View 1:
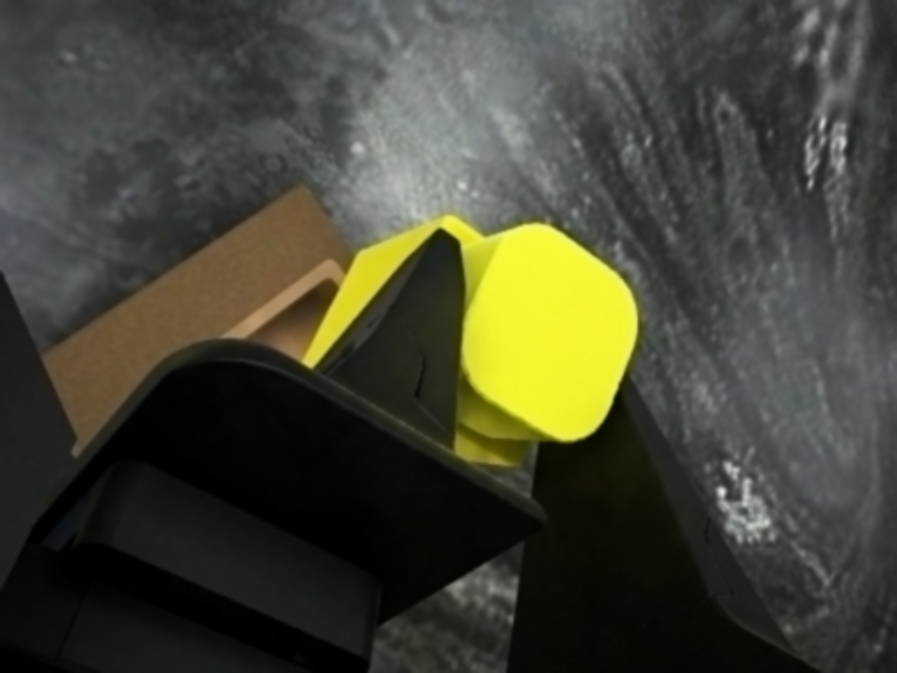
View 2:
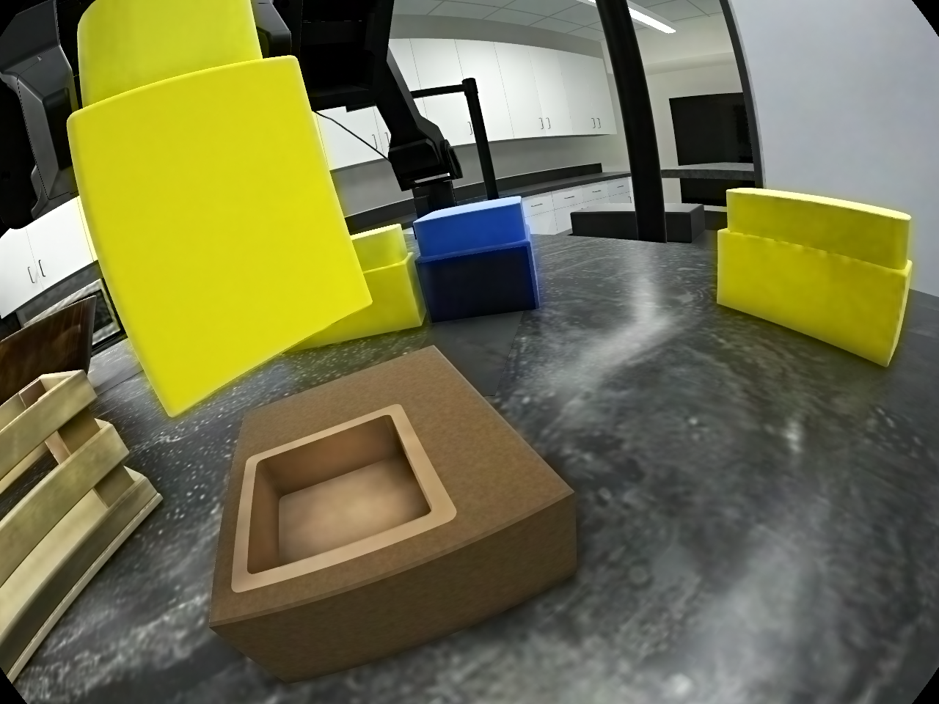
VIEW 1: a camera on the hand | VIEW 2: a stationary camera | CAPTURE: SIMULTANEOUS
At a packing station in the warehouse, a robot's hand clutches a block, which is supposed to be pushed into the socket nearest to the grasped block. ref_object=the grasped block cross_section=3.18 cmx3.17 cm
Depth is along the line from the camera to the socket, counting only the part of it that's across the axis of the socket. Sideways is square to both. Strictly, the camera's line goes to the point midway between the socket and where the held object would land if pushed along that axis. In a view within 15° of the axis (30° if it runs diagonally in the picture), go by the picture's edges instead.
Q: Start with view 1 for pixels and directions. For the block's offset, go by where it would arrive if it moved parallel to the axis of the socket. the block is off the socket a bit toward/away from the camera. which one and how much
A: away, 3.8 mm
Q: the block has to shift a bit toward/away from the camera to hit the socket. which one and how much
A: toward, 3.8 mm
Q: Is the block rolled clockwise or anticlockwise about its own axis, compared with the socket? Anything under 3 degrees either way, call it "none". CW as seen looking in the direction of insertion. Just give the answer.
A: anticlockwise
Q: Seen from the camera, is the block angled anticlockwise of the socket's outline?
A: Yes
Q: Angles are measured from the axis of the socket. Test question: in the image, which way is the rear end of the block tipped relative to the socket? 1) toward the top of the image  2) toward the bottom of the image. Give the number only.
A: 2
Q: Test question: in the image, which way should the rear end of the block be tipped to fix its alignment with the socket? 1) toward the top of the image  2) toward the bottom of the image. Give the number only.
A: 1
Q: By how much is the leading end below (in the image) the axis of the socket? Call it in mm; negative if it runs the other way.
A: -1.1
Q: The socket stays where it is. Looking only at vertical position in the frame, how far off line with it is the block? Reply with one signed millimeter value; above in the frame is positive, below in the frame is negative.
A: +1.1 mm
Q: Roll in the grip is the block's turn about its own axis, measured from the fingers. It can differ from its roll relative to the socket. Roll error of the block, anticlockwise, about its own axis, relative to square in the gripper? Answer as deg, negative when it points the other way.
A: 1
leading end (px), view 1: [390, 353]
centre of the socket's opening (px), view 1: [318, 378]
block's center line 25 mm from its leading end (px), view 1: [448, 346]
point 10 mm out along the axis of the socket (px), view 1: [333, 374]
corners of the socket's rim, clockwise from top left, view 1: [210, 363], [329, 274], [415, 392], [307, 487]
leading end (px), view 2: [250, 343]
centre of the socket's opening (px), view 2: [326, 484]
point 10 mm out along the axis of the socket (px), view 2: [306, 446]
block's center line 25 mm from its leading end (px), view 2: [194, 196]
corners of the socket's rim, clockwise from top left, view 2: [256, 461], [389, 413], [434, 511], [246, 575]
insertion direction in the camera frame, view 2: [0.20, 0.88, 0.42]
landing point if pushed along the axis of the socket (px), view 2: [326, 496]
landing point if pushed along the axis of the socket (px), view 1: [331, 370]
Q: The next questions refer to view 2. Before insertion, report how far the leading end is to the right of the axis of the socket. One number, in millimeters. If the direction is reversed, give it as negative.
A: -1.4
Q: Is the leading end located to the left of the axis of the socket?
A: yes
